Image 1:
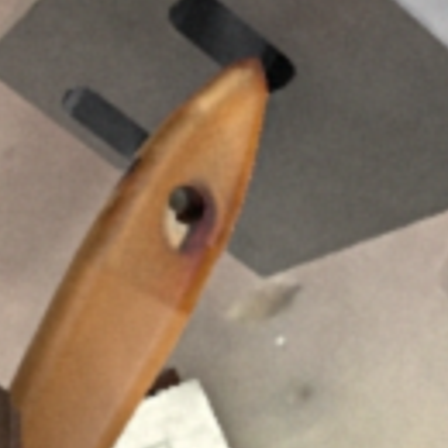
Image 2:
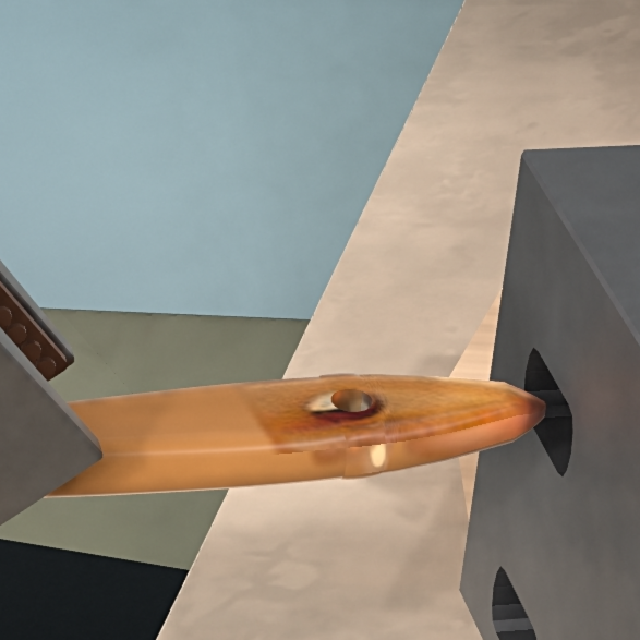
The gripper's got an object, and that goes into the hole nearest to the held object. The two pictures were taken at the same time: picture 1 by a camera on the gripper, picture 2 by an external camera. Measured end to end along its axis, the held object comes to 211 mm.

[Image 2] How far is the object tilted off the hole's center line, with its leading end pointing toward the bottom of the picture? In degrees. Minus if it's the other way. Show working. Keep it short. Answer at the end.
Leading end at x=544, y=408
50 mm back along its center line: x=237, y=434
If it were straight, that would be at x=238, y=428
The difference has a component of 6.6 px toward the bottom of the picture
At about 6.43 px/mm, that's 6.6 / 6.43 = 1.0 mm
Its back end leans asin(1.0 / 50) = 1° that way, so its leading end points toward the top of the picture
Answer: -1
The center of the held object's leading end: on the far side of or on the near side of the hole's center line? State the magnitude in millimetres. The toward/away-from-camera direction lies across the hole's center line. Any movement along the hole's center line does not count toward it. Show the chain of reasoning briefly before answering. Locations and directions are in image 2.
Image 2: leading end at x=544, y=408, hole at x=547, y=411
Image 1: leading end at x=254, y=61, hole at x=231, y=44
Let g be the gap along the axis, d the offset away from image 2's camera, and s the offset downward in image 2
s ≈ -0.5 mm
In image 2 it looks 0.6 mm out along the axis: 0.95 g + 0.32 d = 0.6
In image 1 it looks 4.7 mm across the axis (right is positive): -0.96 d + 0.3 s = 4.7
Solving: g = 2.3 mm, d = -5.1 mm
Answer: 5.1 mm to the near side
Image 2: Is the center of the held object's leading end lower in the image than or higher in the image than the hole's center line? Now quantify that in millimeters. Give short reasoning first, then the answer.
Leading end at x=544, y=408, hole at x=547, y=411
Gap along the axis ≈ 2.4 mm
Pushed straight in, it lands at x=558, y=408
Its miss has a component of 2.9 px toward the top of the picture
Scale that way ≈ 6.25 px/mm
Offset = 2.9 / 6.25 = 0.5 mm
Answer: 0.5 mm higher
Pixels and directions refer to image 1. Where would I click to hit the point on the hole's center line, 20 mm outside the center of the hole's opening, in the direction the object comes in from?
x=183, y=133
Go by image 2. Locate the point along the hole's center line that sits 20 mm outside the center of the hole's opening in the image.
x=428, y=419
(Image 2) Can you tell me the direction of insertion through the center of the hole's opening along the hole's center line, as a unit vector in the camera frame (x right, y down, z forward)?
[0.97, -0.06, 0.23]
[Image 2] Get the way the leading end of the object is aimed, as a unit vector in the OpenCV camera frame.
[0.97, -0.08, 0.21]
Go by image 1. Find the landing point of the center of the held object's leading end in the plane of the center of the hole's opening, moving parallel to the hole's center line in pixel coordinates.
x=259, y=51
